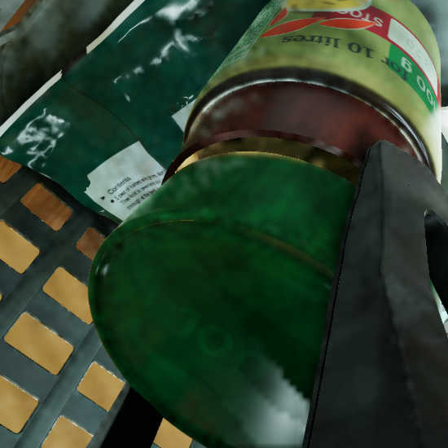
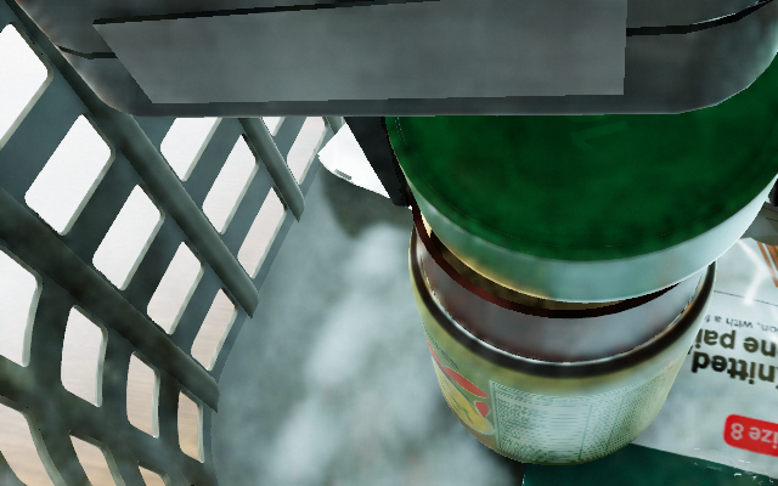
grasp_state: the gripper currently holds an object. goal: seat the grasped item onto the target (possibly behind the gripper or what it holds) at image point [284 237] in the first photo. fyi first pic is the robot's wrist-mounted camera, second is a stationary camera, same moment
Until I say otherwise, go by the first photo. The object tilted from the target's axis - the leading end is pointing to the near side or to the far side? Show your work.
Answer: If it were straight, the object would be seen about 56° from end-on
It's seen about 49° from end-on
Its tail end leans 56 - 49 = 7° to the near side, so its leading end points to the far side
Final answer: Far side
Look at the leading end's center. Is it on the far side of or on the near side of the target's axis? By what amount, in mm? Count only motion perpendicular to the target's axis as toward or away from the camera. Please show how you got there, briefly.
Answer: The first photo: leading end at (280, 287), target at (284, 237)
The second photo: leading end at (581, 135), target at (560, 184)
Let g be the gap along the axis, d the offset away from the first photo's camera, and s the offset to the right in the first photo
s ≈ 2.6 mm
In the first photo it looks 10.2 mm out along the axis: 0.77 g + 0.63 d - 0.01 s = 10.2
In the second photo it looks 3.1 mm across the axis (right is positive): 0.87 d - 0.49 s = 3.1
Solving: g = 9.2 mm, d = 5.0 mm
Final answer: Far side, 5.0 mm
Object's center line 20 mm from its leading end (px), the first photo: (241, 364)
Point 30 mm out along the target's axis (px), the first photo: (241, 364)
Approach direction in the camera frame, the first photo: [0.24, -0.59, 0.77]
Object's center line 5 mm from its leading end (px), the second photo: (581, 120)
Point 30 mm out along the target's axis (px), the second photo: (568, 68)
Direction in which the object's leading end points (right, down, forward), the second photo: [0.23, 0.40, 0.89]
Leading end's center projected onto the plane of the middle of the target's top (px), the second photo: (578, 166)
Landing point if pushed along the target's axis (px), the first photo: (290, 254)
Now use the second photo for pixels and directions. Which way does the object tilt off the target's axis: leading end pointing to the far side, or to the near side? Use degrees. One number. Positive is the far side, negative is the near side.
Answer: 10
